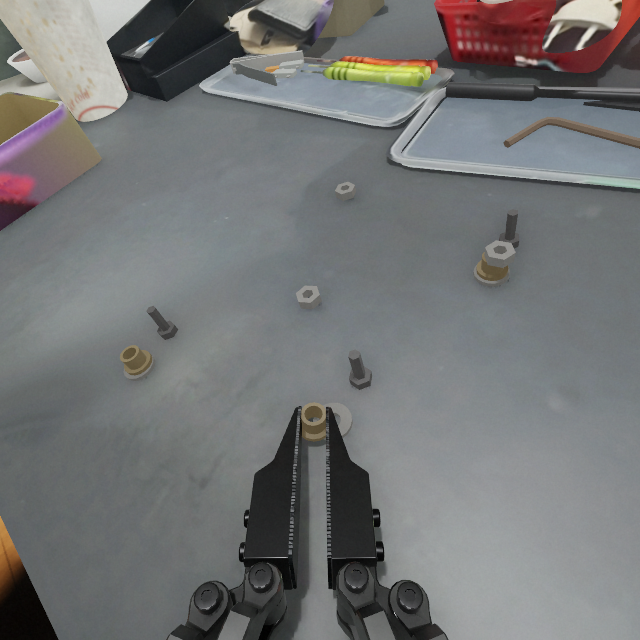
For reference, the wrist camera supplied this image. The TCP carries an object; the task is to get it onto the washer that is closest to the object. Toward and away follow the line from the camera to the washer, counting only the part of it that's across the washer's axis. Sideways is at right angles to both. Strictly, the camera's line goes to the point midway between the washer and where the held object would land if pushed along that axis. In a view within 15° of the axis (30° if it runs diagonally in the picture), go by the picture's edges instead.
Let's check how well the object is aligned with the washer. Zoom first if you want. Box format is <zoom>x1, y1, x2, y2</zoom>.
<zoom>270, 380, 380, 490</zoom>
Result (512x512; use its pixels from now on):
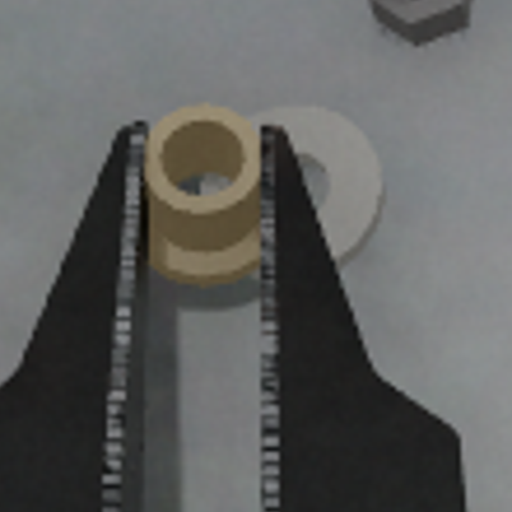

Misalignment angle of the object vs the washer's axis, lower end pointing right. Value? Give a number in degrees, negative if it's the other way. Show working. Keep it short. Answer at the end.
Lower end at (206, 209)
10 mm back along its center line: (202, 151)
If it were straight, that would be at (178, 155)
The difference has a component of 23.0 px right
At about 12.37 px/mm, that's 23.0 / 12.37 = 1.9 mm
Its top leans asin(1.9 / 10) = 11° that way, so its lower end points left
So: -11
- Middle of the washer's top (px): (289, 188)
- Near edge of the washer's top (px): (328, 265)
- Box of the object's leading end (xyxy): [126, 138, 287, 285]
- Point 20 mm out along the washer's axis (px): (238, 72)
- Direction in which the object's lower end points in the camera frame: [0.03, 0.66, 0.75]
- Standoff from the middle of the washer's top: 2.0 mm
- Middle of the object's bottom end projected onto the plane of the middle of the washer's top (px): (212, 220)
